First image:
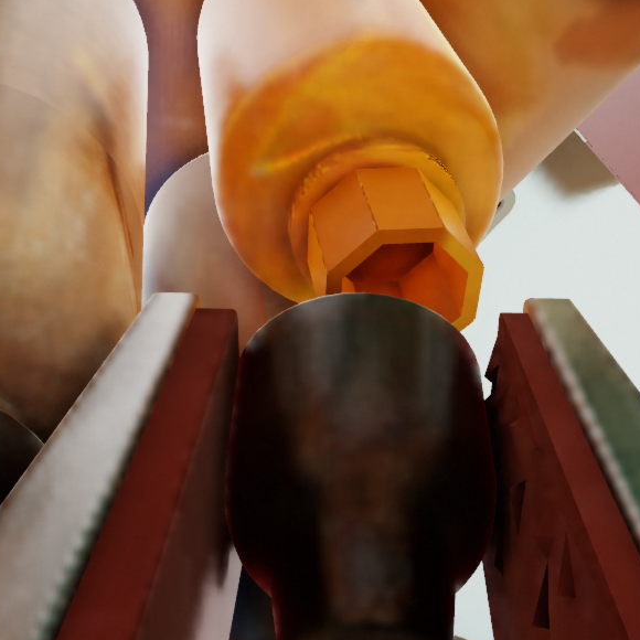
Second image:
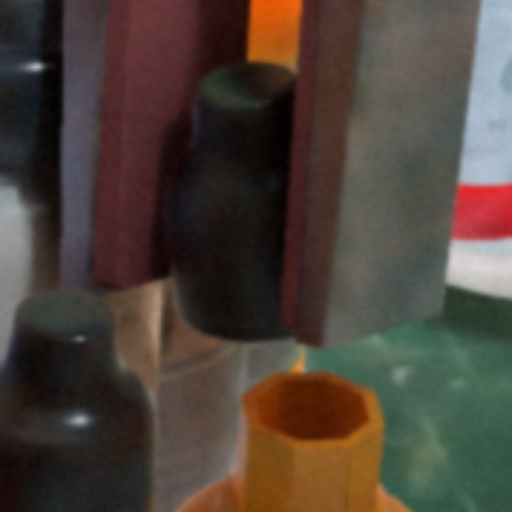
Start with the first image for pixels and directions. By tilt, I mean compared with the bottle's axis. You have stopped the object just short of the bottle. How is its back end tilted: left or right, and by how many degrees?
Left, 10°

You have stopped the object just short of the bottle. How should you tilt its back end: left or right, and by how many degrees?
Right, 10°

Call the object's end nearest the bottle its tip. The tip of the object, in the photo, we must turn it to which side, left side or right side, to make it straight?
left

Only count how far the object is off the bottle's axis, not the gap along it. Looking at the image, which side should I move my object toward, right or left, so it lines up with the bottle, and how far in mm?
Right, 6 mm

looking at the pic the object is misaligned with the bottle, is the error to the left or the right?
to the left

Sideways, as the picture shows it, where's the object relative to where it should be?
Too far left
